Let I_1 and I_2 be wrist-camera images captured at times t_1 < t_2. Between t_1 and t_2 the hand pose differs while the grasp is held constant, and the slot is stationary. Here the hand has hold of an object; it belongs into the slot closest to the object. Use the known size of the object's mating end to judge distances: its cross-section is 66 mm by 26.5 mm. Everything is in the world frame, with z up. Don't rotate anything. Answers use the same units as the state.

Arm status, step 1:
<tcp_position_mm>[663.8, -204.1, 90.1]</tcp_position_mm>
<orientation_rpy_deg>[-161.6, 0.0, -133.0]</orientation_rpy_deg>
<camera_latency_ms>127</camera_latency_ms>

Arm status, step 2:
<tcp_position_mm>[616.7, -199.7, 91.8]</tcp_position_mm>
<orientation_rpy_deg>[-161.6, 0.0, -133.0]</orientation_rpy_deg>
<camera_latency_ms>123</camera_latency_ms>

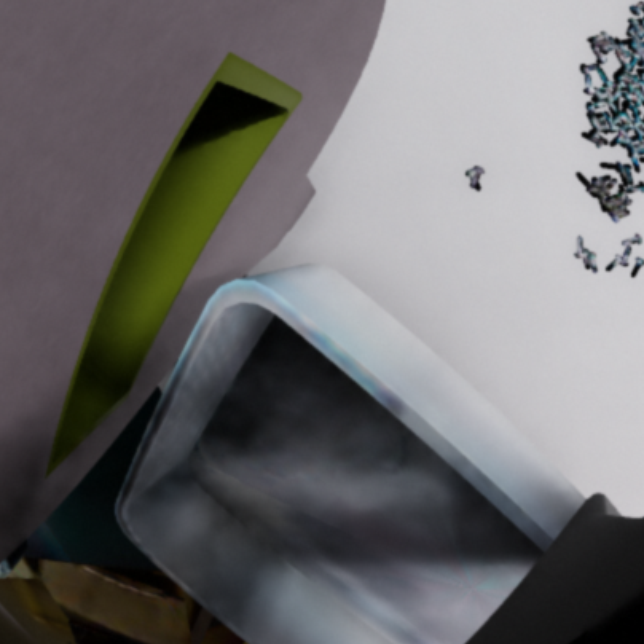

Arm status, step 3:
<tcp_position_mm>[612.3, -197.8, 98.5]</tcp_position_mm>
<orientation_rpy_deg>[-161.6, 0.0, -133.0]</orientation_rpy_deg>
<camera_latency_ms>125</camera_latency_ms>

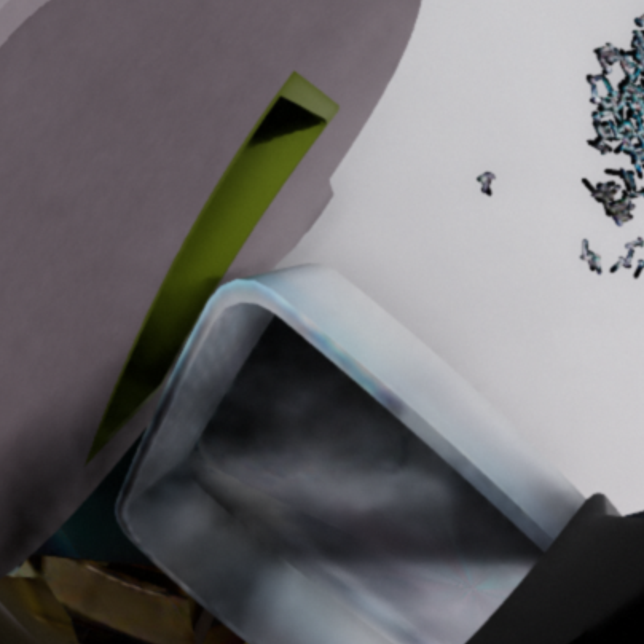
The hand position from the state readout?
[612.3, -197.8, 98.5]
